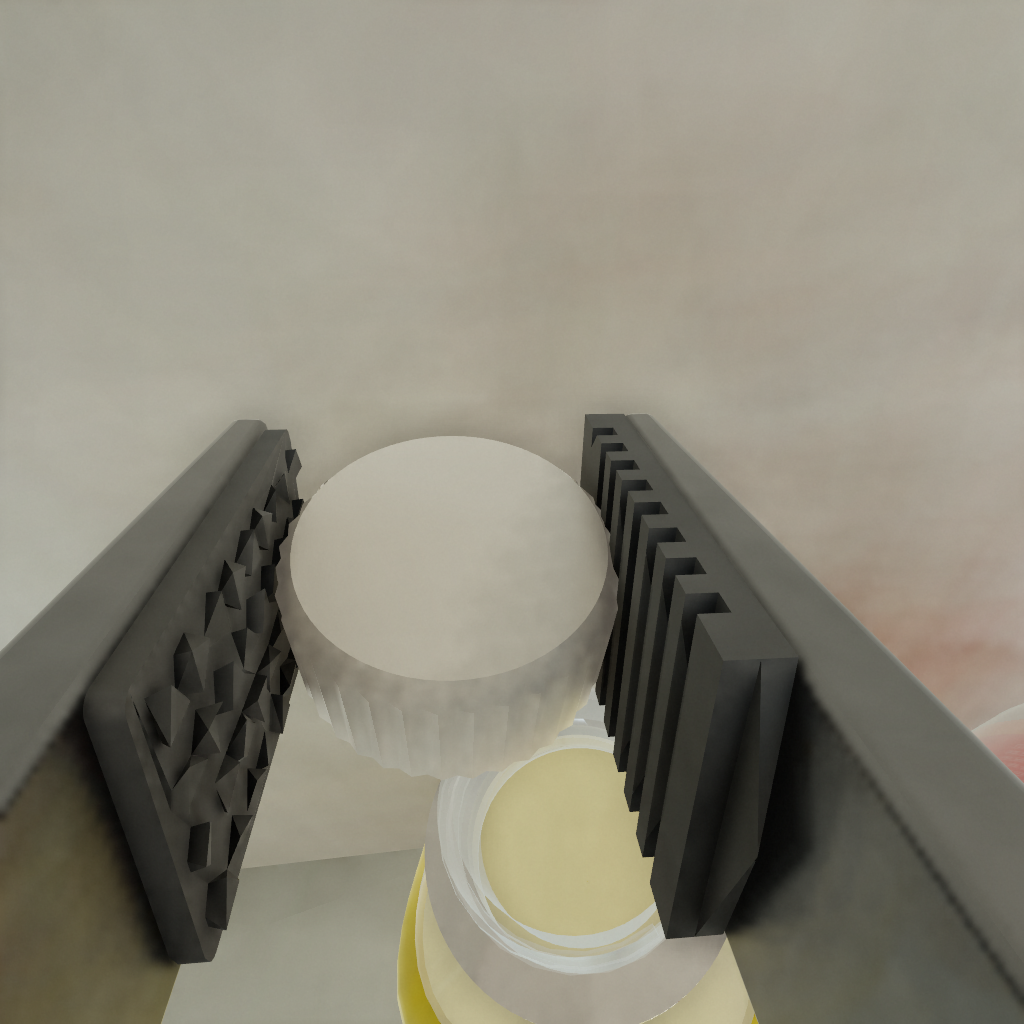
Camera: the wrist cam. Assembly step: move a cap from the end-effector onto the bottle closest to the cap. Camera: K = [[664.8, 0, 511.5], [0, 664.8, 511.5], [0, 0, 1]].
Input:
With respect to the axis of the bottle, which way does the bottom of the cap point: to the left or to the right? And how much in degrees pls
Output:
11.1° left
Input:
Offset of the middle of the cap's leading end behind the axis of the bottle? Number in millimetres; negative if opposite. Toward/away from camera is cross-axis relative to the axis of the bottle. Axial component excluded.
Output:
17.3
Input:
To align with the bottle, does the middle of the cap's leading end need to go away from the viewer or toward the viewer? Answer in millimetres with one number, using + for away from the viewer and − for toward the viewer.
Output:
-17.3
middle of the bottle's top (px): (568, 797)
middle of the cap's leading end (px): (454, 634)
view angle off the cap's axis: 32.2°
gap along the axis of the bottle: 5.9 mm
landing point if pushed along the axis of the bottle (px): (464, 661)
